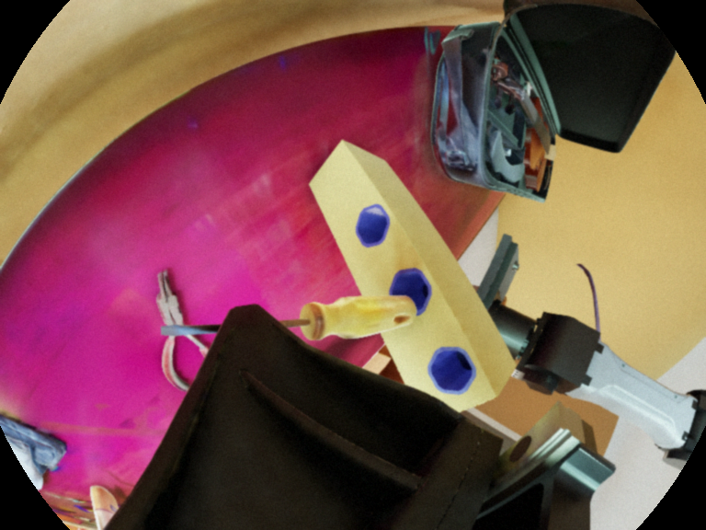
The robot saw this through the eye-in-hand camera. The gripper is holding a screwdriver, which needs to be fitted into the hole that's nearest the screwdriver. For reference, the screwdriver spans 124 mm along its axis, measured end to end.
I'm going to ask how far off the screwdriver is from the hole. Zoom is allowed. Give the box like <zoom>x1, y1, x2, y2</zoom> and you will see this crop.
<zoom>300, 240, 480, 420</zoom>
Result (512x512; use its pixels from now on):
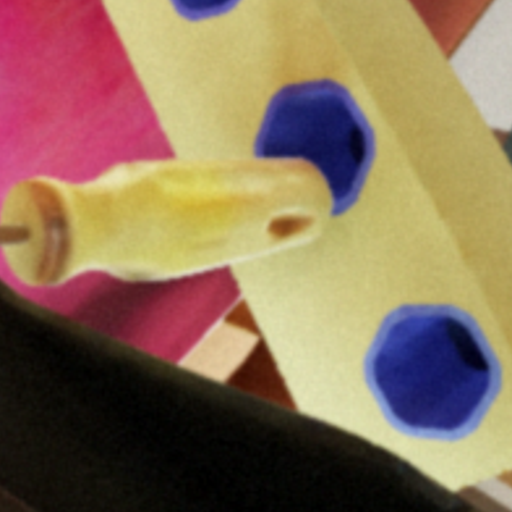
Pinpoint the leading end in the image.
(300, 200)
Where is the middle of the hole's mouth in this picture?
(311, 149)
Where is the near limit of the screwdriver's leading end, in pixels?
(335, 195)
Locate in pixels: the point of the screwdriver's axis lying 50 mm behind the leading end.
(113, 224)
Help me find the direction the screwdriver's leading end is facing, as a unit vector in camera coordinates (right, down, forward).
[0.72, 0.05, 0.69]
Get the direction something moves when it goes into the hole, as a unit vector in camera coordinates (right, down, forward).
[0.69, 0.03, 0.72]
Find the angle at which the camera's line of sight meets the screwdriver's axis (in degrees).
35.4°
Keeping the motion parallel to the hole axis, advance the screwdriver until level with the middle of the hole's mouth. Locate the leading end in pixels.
(312, 197)
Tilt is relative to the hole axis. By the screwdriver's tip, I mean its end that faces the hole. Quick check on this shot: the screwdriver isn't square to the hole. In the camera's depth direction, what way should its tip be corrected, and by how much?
Away from the camera, 2.1°
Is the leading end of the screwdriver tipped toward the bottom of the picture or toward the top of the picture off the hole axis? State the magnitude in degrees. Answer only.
down, 1.3°
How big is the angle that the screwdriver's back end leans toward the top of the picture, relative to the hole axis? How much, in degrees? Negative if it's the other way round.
1.3
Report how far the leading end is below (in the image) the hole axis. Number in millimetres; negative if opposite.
10.0
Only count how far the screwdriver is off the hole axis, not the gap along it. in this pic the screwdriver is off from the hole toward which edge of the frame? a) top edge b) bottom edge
b
